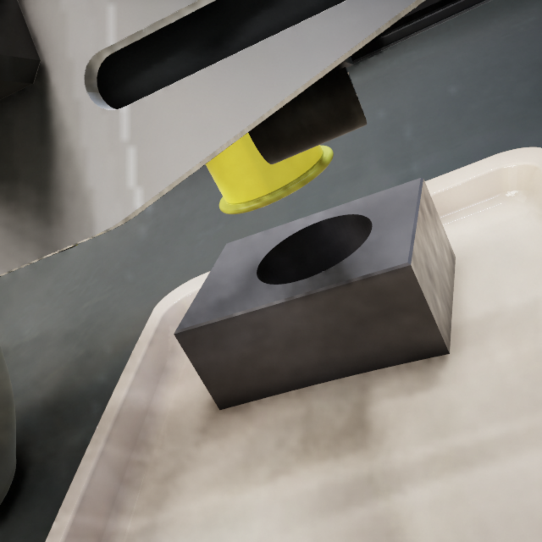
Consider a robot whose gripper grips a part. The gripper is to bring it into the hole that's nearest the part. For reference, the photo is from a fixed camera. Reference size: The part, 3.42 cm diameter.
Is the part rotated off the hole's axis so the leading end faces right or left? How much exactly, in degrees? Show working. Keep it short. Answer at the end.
Leading end at (276, 181)
10 mm back along its center line: (260, 149)
If it were straight, that would be at (260, 149)
The difference has a component of 0.6 px left
At about 3.76 px/mm, that's 0.6 / 3.76 = 0.2 mm
Its top leans asin(0.2 / 10) = 1° that way, so its leading end points right
=> Right, 1 degree
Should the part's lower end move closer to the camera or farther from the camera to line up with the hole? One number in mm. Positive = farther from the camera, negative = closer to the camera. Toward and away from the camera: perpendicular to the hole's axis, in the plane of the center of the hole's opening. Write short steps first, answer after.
Leading end at (276, 181), hole at (313, 247)
Gap along the axis ≈ 21.1 mm
Pushed straight in, it lands at (308, 246)
Its miss has a component of 3.3 px farther from the camera
Scale that way ≈ 1.33 px/mm
Offset = 3.3 / 1.33 = 2.5 mm
=> -2.5
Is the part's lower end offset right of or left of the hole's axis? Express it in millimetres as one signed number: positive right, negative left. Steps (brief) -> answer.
Leading end at (276, 181), hole at (313, 247)
Gap along the axis ≈ 21.1 mm
Pushed straight in, it lands at (308, 246)
Its miss has a component of 3.4 px left
Scale that way ≈ 3.58 px/mm
Offset = 3.4 / 3.58 = 0.9 mm
=> -0.9
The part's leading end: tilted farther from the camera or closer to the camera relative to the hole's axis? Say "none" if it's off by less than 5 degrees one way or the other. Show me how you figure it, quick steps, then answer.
If it were straight, the part would be seen about 74° from end-on
It's seen about 75° from end-on
Its top leans 75 - 74 = 1° farther from the camera, so its leading end points closer to the camera
=> none
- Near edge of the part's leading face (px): (284, 198)
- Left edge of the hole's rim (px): (256, 275)
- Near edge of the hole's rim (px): (324, 270)
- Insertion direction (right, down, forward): [0.43, 0.82, 0.38]
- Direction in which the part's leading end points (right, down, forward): [0.45, 0.82, 0.36]
